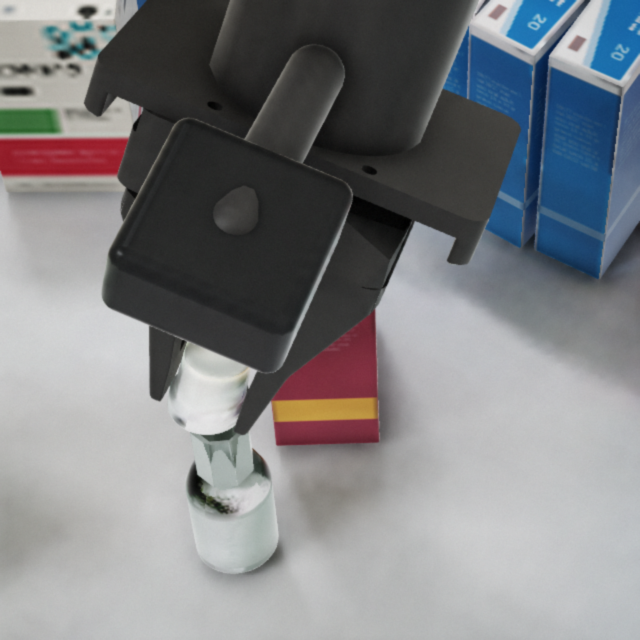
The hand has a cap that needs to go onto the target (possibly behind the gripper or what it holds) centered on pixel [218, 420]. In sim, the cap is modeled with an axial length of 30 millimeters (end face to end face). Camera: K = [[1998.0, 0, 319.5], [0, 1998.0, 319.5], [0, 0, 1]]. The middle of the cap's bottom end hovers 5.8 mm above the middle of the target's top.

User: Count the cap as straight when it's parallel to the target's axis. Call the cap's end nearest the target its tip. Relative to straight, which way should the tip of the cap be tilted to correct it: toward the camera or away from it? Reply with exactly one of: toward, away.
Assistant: toward
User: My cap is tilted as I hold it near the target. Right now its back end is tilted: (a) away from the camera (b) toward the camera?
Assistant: b
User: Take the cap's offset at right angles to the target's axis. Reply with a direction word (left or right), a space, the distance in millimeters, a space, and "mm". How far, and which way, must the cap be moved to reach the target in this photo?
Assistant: right 2.7 mm
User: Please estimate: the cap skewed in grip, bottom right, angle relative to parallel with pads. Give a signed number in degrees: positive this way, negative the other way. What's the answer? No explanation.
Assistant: +1
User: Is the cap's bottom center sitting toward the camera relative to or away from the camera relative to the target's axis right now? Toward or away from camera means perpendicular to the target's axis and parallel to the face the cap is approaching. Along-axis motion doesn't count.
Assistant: Away
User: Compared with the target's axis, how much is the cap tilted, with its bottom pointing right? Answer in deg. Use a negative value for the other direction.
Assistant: -11
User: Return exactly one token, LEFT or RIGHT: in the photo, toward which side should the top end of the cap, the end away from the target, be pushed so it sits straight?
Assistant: LEFT
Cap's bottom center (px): (206, 404)
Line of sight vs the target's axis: 32 deg
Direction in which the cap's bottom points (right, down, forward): [-0.17, 0.51, 0.84]
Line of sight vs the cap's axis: 29 deg
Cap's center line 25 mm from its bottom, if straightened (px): (198, 354)
